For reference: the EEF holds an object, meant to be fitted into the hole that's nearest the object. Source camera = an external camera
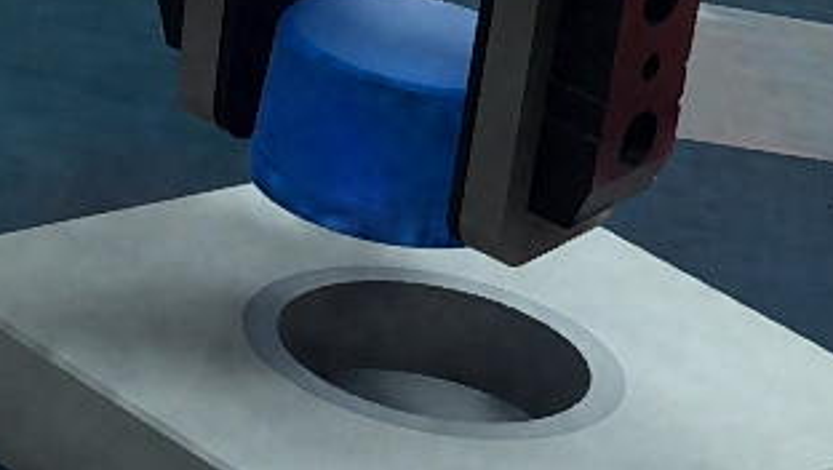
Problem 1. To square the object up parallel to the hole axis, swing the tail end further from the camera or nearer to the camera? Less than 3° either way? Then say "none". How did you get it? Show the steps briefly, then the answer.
If it were straight, the object would be seen about 68° from end-on
It's seen about 68° from end-on
Its tail end leans 68 - 68 = 0°
Answer: none
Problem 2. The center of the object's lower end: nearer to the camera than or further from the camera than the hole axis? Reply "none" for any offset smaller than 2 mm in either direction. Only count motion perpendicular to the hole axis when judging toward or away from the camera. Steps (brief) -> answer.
Lower end at (387, 192), hole at (434, 349)
Gap along the axis ≈ 12.4 mm
Pushed straight in, it lands at (366, 300)
Its miss has a component of 34.7 px further from the camera
Scale that way ≈ 3.89 px/mm
Offset = 34.7 / 3.89 = 8.9 mm
Answer: further
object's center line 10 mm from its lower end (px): (405, 103)
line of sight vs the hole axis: 66°
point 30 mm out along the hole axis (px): (488, 80)
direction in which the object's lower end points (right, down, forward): [-0.18, 0.91, 0.37]
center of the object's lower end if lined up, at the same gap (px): (456, 239)
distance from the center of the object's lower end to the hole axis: 11.9 mm
